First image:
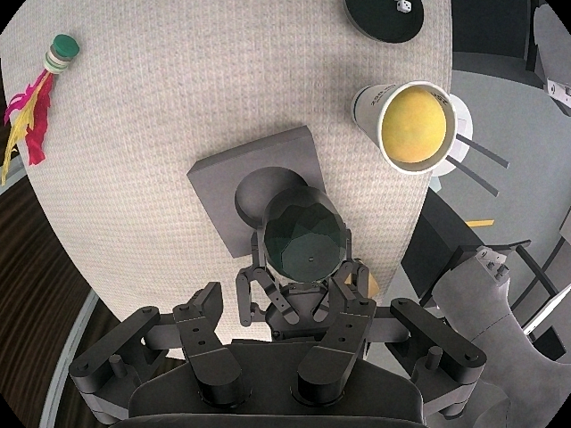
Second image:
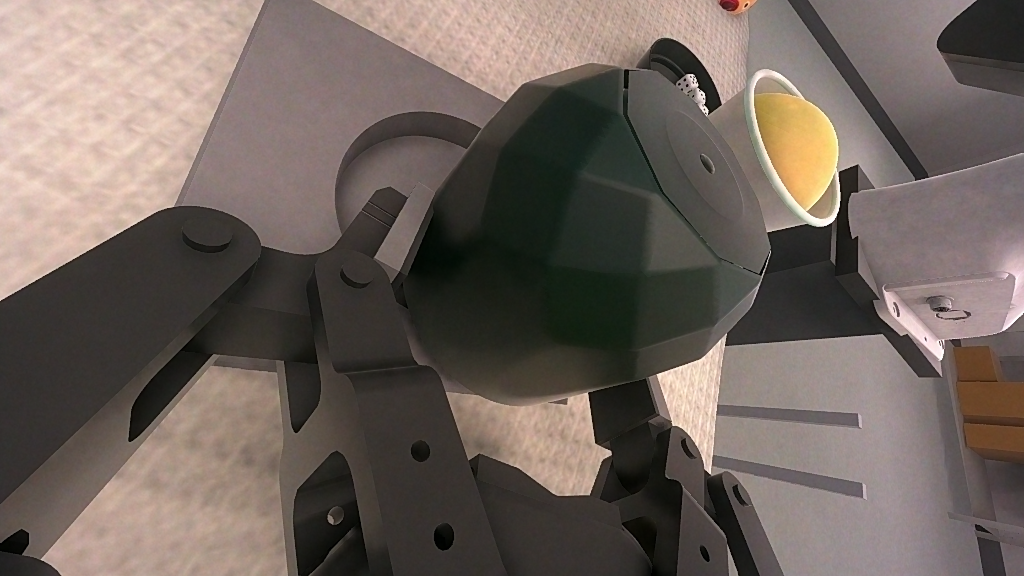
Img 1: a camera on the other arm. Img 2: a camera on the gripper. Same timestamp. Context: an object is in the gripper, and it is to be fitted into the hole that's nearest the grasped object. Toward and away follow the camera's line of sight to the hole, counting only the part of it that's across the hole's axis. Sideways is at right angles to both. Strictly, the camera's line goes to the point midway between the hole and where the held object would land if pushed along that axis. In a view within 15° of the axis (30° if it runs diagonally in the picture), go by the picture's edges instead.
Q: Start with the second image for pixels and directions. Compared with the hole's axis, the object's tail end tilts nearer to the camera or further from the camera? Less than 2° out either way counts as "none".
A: Further

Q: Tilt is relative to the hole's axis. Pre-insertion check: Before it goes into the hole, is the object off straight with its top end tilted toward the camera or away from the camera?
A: Its top end is tilted 10° away from the camera.

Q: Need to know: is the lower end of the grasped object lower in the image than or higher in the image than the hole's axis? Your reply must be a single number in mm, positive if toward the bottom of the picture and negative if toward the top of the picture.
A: 32.0

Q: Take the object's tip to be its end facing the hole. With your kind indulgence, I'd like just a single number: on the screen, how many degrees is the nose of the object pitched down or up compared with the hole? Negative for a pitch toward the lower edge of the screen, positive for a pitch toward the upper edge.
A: -4°
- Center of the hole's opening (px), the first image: [273, 202]
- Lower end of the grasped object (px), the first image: [300, 221]
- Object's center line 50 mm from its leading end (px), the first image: [307, 248]
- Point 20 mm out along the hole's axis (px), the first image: [273, 213]
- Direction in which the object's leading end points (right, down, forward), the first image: [-0.06, -0.40, 0.92]
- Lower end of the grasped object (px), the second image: [514, 287]
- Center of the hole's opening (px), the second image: [457, 212]
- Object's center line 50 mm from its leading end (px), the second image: [636, 207]
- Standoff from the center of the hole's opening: 9.6 mm
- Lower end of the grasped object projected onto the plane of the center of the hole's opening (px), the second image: [501, 292]
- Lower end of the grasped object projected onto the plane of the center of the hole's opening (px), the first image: [299, 216]
